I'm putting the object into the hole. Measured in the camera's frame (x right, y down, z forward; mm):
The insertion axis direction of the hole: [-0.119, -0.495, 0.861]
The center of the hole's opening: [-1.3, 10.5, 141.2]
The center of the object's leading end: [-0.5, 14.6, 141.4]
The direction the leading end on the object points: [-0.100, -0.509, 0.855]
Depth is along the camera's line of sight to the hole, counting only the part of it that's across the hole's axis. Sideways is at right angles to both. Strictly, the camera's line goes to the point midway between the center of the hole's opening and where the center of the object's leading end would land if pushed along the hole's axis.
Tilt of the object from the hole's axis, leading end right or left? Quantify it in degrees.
1.2 degrees right
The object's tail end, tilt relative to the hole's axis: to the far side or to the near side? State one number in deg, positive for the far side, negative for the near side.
0.7
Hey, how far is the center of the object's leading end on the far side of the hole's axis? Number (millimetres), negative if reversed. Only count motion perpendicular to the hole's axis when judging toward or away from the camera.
4
